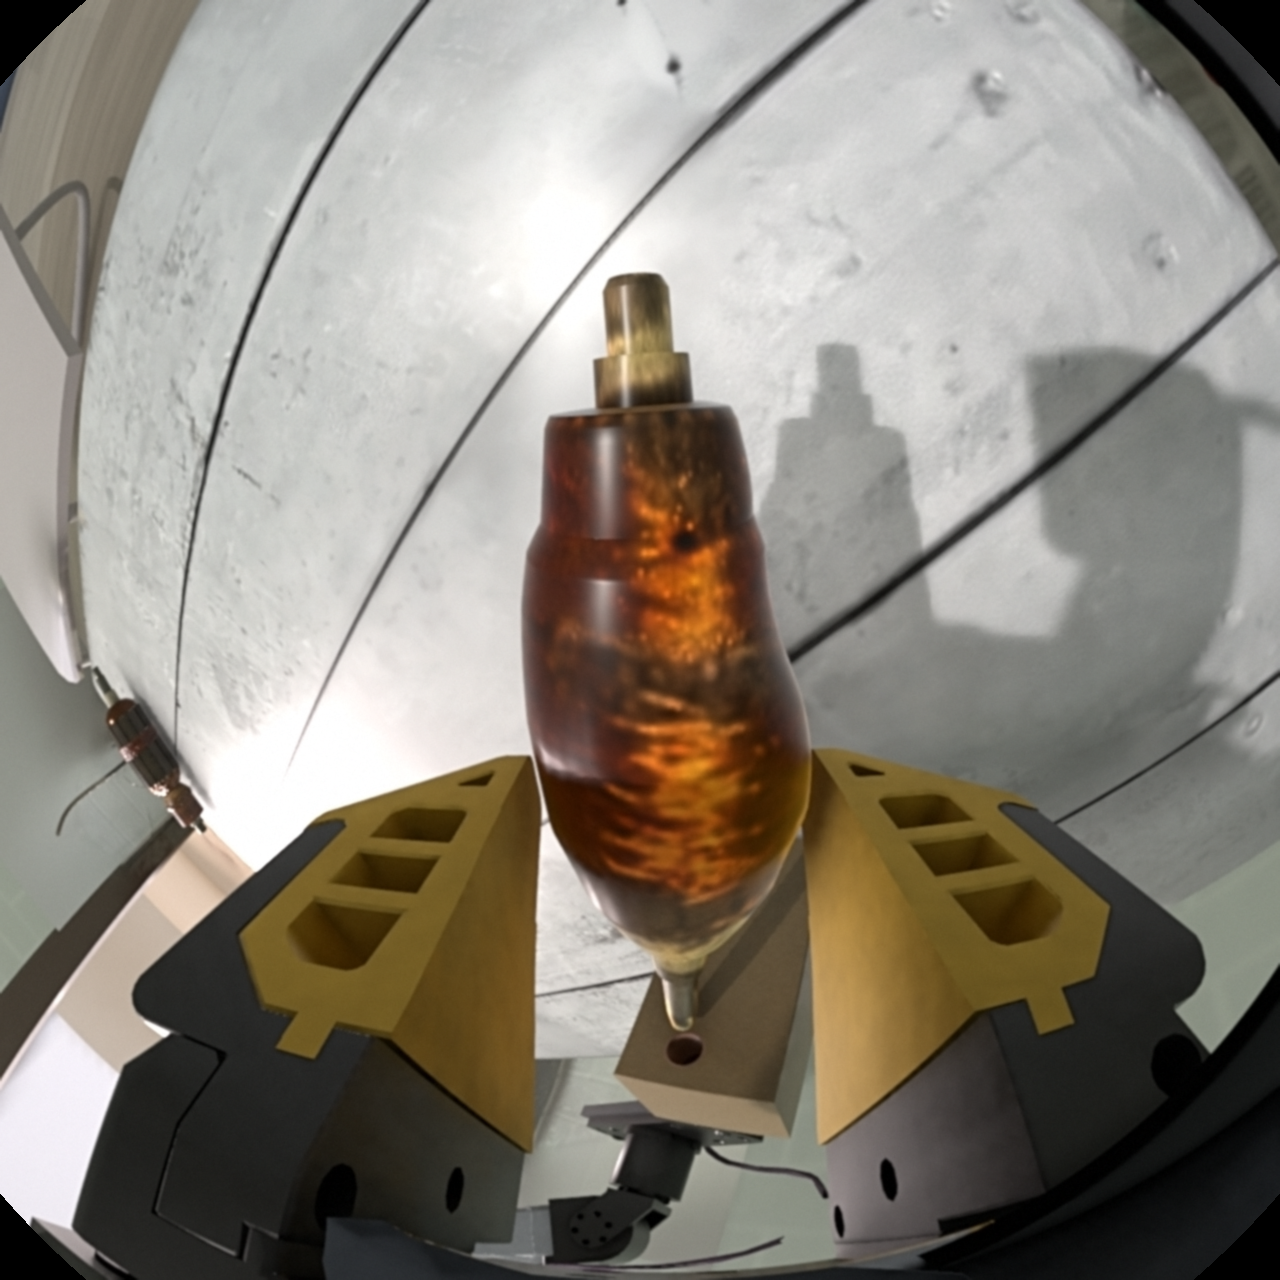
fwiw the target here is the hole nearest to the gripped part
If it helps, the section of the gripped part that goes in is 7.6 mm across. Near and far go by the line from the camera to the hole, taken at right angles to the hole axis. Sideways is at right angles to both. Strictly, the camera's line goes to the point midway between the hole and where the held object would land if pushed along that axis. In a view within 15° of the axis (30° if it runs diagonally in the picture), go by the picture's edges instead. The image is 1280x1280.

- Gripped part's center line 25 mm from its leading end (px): (679, 973)
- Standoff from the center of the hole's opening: 1.3 mm

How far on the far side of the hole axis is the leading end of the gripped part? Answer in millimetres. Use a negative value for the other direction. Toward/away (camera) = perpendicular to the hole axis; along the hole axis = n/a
+6.5

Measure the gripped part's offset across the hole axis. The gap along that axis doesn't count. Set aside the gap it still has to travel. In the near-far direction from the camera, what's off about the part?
It's too far from the camera.

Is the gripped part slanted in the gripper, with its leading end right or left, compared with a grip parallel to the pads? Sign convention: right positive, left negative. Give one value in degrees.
+3
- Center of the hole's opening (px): (684, 1049)
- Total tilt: 12 degrees
